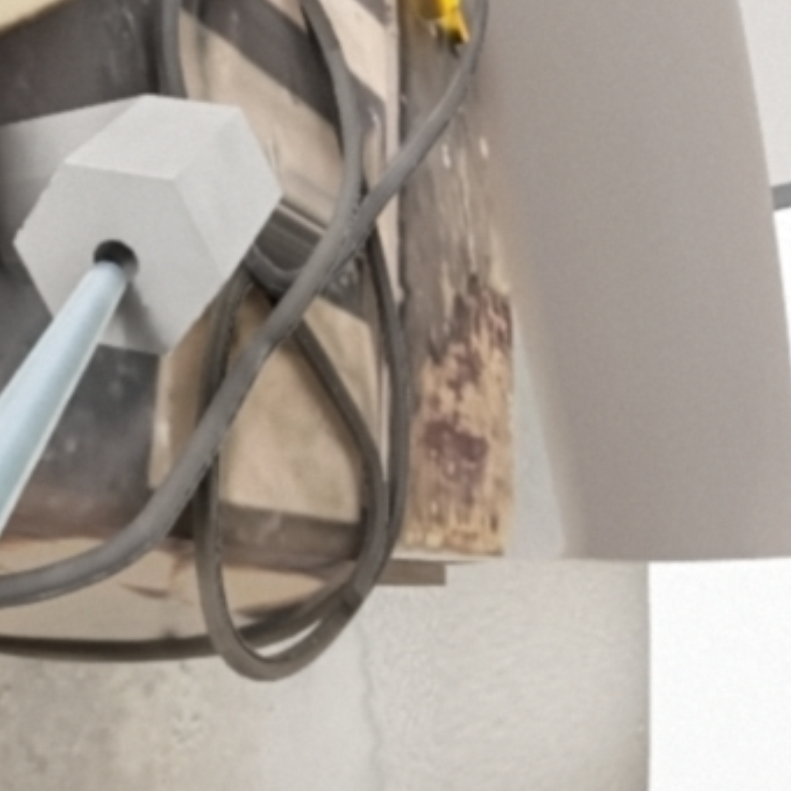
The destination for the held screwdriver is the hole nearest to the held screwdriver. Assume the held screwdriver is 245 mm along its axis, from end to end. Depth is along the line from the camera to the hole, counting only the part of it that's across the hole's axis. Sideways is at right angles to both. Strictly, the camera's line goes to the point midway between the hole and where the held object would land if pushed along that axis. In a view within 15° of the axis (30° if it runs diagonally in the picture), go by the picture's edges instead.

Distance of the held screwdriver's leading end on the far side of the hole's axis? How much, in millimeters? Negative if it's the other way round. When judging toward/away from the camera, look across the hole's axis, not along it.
2

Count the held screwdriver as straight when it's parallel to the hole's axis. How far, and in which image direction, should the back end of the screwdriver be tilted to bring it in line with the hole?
3.8° to the left

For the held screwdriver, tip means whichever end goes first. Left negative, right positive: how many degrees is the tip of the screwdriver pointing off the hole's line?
-3.8°

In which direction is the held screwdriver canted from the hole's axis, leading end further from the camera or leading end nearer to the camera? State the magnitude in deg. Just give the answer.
Further, 16.4°

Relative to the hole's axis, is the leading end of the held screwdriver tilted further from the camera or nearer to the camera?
Further

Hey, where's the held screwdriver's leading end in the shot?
x=107, y=278

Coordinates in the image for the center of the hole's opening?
x=116, y=261

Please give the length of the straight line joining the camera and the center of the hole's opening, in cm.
20.9 cm

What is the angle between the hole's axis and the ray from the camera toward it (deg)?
31.2°

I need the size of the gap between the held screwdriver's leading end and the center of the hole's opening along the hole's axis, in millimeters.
3 mm

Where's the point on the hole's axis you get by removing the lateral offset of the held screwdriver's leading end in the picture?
x=109, y=268

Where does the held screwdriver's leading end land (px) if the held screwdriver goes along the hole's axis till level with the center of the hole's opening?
x=113, y=271
